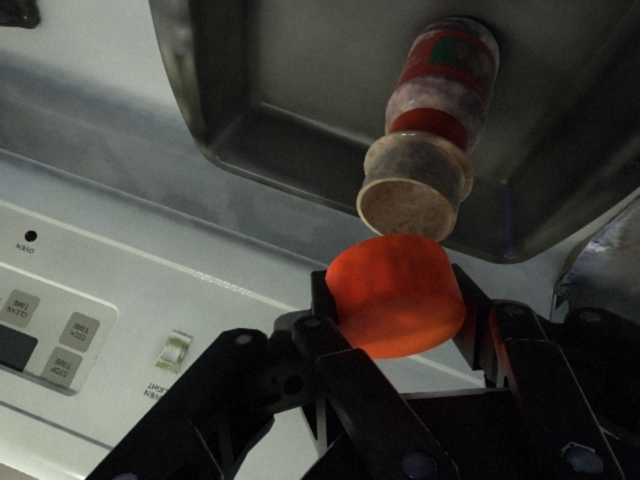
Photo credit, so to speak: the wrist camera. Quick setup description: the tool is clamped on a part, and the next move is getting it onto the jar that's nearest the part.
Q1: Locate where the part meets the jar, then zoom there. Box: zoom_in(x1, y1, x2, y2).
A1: zoom_in(280, 100, 550, 370)
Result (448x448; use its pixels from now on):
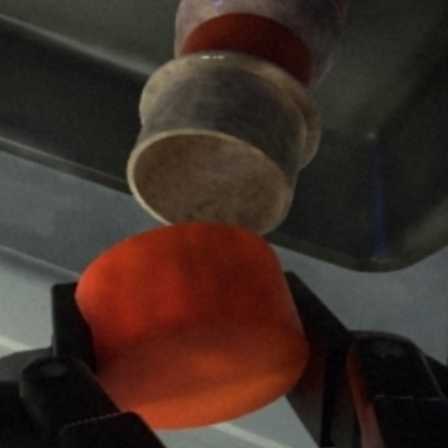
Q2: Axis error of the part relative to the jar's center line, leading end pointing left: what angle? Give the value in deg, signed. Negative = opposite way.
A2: 24
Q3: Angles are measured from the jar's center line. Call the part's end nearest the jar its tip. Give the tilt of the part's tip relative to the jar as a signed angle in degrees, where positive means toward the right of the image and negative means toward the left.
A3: -24°
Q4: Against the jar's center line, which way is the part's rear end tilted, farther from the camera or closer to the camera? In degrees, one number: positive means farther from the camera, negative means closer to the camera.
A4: -5
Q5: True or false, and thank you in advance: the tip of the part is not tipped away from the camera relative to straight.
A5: False
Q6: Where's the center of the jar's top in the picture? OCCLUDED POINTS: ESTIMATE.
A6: x=206, y=190
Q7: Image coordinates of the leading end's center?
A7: x=176, y=287
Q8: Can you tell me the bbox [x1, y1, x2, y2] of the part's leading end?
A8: [74, 221, 279, 342]
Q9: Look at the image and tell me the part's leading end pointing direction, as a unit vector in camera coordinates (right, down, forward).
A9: [-0.10, -0.77, 0.63]
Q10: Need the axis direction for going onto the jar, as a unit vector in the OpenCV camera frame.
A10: [0.33, -0.76, 0.56]
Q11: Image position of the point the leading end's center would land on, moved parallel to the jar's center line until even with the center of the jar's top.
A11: x=206, y=190
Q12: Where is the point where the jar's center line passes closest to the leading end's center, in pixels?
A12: x=176, y=287
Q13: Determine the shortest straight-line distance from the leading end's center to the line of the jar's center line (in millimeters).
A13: 0.2
